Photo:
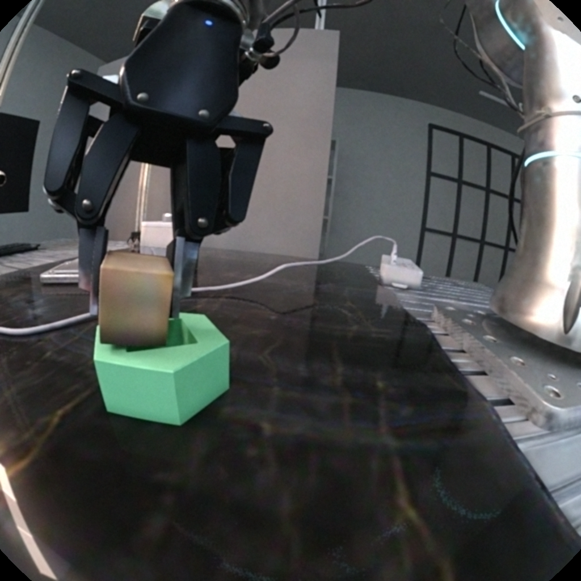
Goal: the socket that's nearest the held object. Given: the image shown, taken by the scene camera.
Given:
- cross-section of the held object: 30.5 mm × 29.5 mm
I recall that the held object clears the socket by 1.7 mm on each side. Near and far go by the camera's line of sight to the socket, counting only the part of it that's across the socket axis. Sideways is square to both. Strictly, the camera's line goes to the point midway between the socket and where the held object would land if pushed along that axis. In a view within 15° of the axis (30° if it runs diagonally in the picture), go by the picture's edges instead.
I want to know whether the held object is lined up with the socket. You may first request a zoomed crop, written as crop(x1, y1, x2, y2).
crop(10, 200, 210, 400)
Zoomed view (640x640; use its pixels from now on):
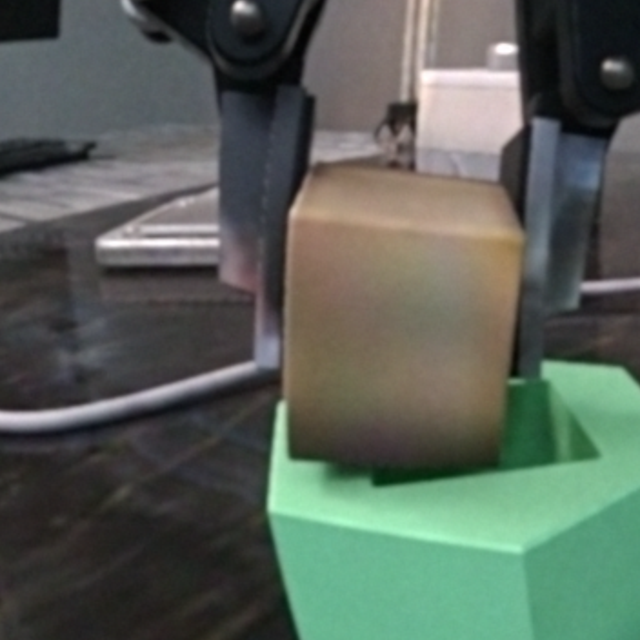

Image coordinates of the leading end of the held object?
[391, 416]

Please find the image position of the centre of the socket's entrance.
[471, 426]

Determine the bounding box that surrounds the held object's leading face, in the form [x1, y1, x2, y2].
[285, 367, 501, 471]

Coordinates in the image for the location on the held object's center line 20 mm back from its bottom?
[399, 290]

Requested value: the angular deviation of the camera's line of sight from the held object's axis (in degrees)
62

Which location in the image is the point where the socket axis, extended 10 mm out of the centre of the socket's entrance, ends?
[466, 365]

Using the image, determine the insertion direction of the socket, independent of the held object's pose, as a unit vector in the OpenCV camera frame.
[-0.10, 0.96, 0.25]

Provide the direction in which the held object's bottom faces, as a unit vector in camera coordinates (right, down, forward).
[-0.26, 0.93, 0.25]

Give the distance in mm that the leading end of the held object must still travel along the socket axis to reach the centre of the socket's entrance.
3.3 mm

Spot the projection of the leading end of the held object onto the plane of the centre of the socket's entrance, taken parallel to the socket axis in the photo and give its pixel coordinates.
[393, 436]

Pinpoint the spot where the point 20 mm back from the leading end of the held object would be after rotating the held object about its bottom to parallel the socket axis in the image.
[380, 286]

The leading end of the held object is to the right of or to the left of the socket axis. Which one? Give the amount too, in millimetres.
12.4 mm left

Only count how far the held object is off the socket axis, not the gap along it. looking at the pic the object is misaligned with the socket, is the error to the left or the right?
to the left

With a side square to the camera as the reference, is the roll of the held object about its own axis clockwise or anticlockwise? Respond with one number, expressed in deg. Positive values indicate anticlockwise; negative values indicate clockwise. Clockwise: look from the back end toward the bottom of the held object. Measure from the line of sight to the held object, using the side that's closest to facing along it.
2

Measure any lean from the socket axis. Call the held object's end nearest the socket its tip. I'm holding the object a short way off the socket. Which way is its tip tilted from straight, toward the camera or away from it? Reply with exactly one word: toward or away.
away

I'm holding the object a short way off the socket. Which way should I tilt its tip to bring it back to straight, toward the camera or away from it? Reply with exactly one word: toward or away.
toward

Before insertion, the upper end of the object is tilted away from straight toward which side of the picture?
Right

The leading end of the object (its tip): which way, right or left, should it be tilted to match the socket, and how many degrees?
Right, 8°

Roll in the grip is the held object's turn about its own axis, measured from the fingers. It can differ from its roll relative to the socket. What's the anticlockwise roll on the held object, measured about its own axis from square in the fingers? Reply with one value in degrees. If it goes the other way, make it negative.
-3

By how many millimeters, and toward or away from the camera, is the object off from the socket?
1.4 mm toward the camera.

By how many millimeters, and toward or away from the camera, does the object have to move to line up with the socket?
1.4 mm away from the camera.

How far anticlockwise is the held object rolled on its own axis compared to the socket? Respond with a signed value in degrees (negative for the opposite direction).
-3
